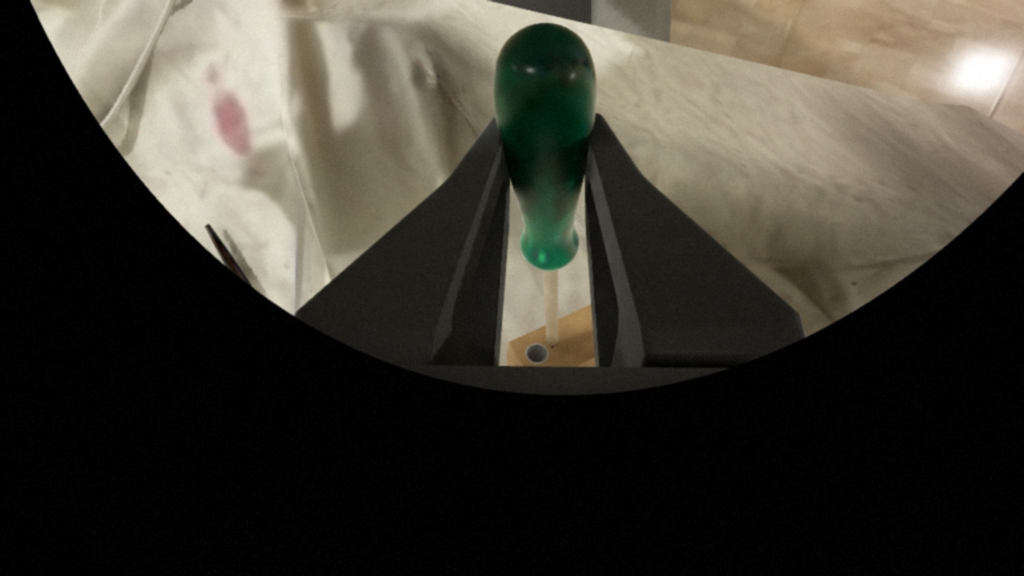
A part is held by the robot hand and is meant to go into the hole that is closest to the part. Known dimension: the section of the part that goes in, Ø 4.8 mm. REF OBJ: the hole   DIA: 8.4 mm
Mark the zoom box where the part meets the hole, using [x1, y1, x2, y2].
[500, 290, 600, 390]
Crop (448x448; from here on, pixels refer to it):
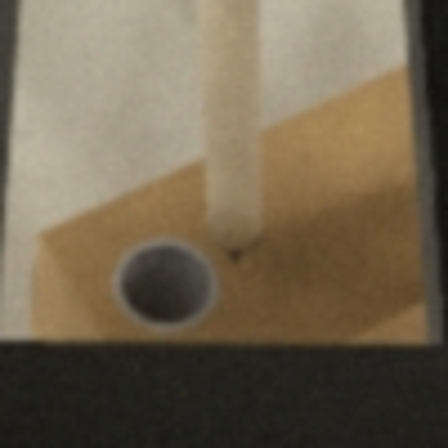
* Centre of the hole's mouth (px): (165, 284)
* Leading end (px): (235, 254)
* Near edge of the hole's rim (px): (159, 323)
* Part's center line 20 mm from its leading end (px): (233, 168)
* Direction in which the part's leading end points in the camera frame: [0.07, 0.47, 0.88]
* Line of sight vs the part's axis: 22°
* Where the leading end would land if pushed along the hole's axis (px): (233, 265)
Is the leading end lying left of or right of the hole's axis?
Right
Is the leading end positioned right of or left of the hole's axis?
Right
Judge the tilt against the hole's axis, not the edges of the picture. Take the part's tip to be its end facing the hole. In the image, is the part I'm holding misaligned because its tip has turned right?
Yes
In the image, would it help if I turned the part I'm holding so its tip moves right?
No
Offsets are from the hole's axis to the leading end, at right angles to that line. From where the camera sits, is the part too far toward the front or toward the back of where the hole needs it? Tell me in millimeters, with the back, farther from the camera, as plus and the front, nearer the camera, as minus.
+3 mm
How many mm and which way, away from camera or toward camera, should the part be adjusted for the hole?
3 mm toward the camera.
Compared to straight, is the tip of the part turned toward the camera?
No
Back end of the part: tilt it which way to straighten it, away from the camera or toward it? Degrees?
Away from the camera, 11°
